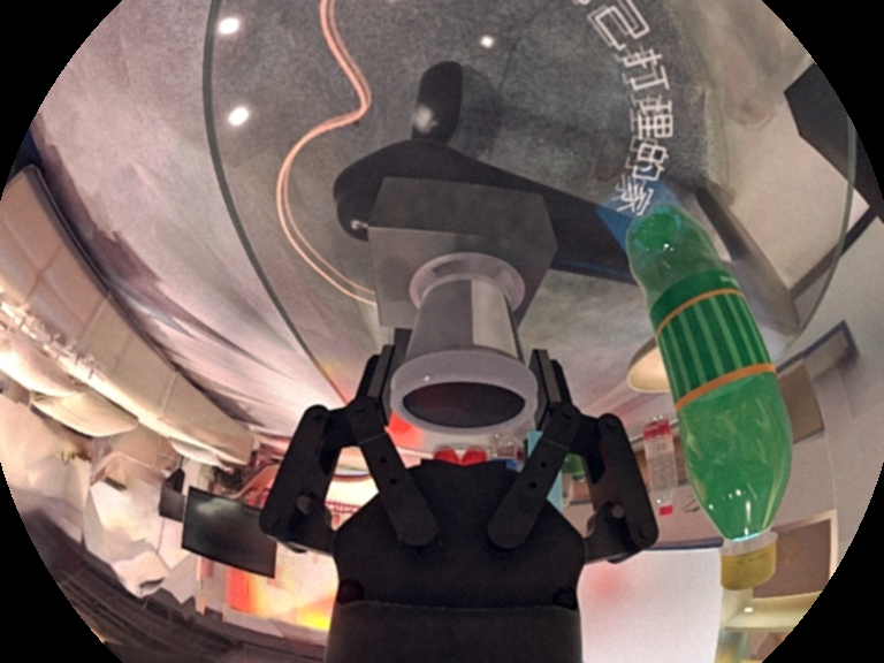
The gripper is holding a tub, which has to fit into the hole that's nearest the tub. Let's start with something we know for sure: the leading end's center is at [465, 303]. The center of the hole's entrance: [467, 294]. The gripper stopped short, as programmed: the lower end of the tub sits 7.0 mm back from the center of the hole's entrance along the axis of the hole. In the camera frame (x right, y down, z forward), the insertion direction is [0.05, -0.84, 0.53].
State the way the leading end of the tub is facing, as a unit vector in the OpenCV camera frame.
[0.06, -0.79, 0.61]
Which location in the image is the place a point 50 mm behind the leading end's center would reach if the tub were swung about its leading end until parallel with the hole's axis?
[464, 382]
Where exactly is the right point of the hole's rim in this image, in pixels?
[516, 294]
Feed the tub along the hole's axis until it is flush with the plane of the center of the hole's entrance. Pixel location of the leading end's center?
[465, 294]
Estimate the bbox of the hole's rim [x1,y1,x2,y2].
[417, 259, 516, 322]
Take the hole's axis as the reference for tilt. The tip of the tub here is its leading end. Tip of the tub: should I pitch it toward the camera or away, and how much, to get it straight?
Toward, 6°
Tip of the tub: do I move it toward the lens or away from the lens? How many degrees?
Toward the lens, 6°
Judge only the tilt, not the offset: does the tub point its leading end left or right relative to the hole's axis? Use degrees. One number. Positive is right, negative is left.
0
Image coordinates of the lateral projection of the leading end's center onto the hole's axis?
[467, 303]
